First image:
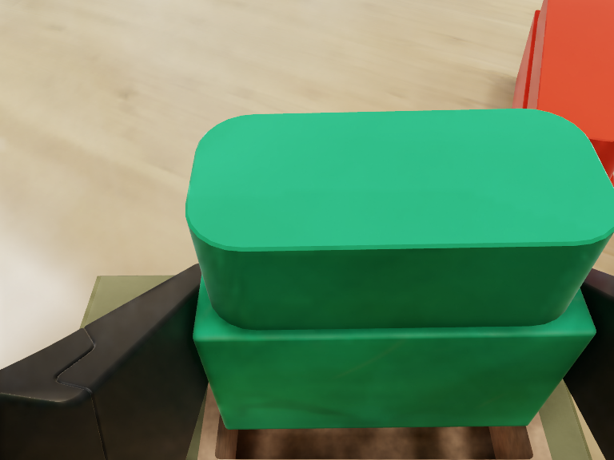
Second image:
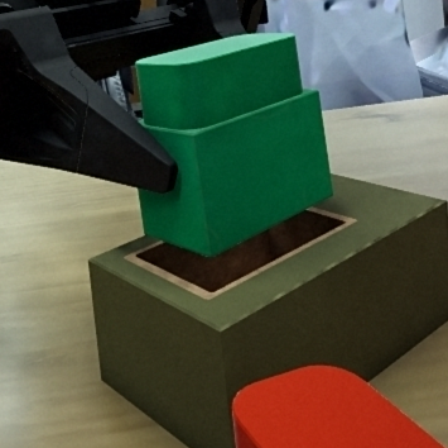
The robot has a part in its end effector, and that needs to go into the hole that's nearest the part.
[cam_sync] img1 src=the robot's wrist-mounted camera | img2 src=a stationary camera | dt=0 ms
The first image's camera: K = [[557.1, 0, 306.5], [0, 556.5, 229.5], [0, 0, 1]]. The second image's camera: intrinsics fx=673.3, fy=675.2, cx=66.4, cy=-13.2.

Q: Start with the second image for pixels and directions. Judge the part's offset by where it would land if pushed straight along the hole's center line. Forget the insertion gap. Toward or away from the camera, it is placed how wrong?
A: Too much toward the camera

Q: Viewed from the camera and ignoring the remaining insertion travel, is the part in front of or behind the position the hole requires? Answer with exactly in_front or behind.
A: in_front

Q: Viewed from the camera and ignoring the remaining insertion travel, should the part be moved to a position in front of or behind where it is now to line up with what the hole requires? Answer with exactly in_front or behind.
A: behind

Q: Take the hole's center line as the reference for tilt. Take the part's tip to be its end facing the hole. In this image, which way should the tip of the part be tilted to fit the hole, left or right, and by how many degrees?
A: Left, 2 degrees

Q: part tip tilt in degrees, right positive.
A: 2
